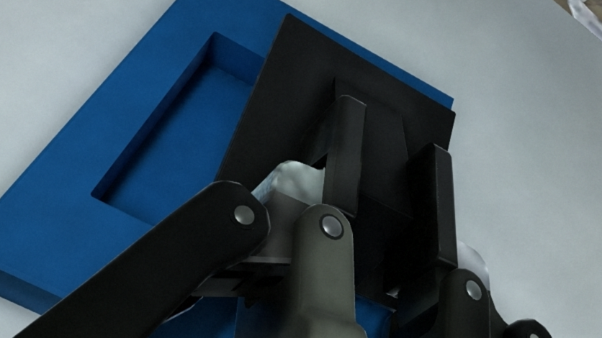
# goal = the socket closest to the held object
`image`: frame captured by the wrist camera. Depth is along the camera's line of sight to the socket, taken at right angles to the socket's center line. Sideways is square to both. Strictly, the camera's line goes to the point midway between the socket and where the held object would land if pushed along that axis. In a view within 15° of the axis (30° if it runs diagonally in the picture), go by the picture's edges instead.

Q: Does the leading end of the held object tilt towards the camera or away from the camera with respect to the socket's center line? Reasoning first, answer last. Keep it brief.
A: Leading end at [341, 163]
20 mm back along its center line: [379, 145]
If it were straight, that would be at [369, 128]
The difference has a component of 7.4 px towards the camera
At about 2.84 px/mm, that's 7.4 / 2.84 = 2.6 mm
Its top leans asin(2.6 / 20) = 7° that way, so its leading end points away from the camera
Answer: Away
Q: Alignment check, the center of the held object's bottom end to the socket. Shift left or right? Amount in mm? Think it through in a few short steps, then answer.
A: Leading end at [341, 163], socket at [263, 155]
Gap along the axis ≈ 13.8 mm
Pushed straight in, it lands at [324, 185]
Its miss has a component of 67.6 px right
Scale that way ≈ 3.3 px/mm
Offset = 67.6 / 3.3 = 20.5 mm
Answer: Left, 20.5 mm
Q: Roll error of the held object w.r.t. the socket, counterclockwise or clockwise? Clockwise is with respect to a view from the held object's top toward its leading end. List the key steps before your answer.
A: Across its leading end, its midline runs from [241, 112] to [428, 208]
Matched to the socket, that would run from [248, 98] to [424, 222]
So it's rolled about 9° counterclockwise
Answer: Counterclockwise
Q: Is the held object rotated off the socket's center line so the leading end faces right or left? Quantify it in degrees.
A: Left, 14°
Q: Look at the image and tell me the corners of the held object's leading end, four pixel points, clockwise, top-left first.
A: [281, 17], [448, 116], [405, 318], [191, 230]
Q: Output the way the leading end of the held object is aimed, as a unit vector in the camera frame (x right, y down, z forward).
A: [-0.59, 0.34, 0.74]
